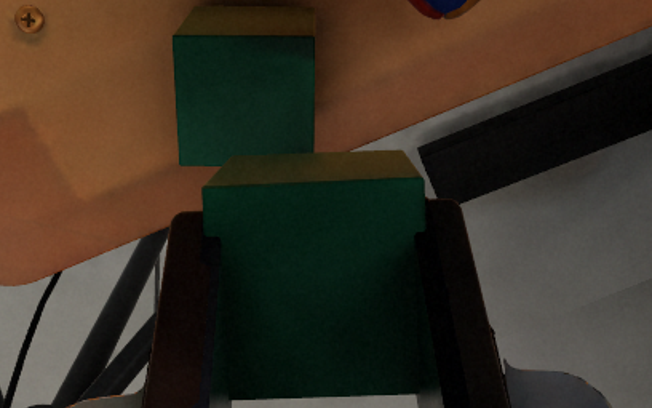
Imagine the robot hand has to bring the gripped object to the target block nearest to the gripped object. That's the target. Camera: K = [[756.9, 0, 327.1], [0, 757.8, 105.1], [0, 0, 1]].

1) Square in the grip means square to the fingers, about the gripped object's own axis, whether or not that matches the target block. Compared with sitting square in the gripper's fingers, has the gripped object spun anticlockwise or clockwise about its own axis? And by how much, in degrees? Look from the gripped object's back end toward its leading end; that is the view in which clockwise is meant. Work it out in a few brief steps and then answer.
Across its leading end, its midline runs from (234, 240) to (406, 234)
Square in the fingers, that would run from (234, 240) to (406, 234)
So it's rolled about 0°
Answer: 0°
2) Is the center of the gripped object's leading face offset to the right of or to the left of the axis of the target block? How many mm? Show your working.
Leading end at (320, 237), target block at (244, 103)
Gap along the axis ≈ 36.3 mm
Pushed straight on, it lands at (319, 153)
Its miss has a component of 80.3 px to the right
Scale that way ≈ 4.71 px/mm
Offset = 80.3 / 4.71 = 17.0 mm
Answer: 17.0 mm right
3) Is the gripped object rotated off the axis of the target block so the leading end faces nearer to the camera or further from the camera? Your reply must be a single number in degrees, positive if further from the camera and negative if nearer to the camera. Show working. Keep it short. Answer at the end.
Leading end at (320, 237)
20 mm back along its center line: (318, 271)
If it were straight, that would be at (321, 306)
The difference has a component of 31.8 px nearer to the camera
At about 5.99 px/mm, that's 31.8 / 5.99 = 5.3 mm
Its back end leans asin(5.3 / 20) = 15° that way, so its leading end points further from the camera
Answer: +15
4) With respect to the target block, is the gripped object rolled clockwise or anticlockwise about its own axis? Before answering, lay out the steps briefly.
Across its leading end, its midline runs from (234, 240) to (406, 234)
Matched to the target block, that would run from (234, 236) to (406, 238)
So it's rolled about 3° anticlockwise
Answer: Anticlockwise
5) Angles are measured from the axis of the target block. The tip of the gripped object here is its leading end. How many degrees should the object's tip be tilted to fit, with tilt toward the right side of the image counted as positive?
-3°
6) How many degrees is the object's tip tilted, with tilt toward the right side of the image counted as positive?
3°
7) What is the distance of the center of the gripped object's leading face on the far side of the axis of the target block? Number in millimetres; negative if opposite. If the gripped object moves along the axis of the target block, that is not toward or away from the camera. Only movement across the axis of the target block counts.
+9.3
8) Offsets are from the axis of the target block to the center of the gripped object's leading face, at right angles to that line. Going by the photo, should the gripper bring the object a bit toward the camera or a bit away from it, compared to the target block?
A bit toward the camera, 9.3 mm.
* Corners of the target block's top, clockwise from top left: (170, 34), (315, 35), (314, 168), (178, 167)
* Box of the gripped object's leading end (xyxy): [230, 149, 409, 324]
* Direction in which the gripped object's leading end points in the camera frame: [0.00, -0.07, 1.00]
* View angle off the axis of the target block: 20°
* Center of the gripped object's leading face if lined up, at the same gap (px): (225, 176)
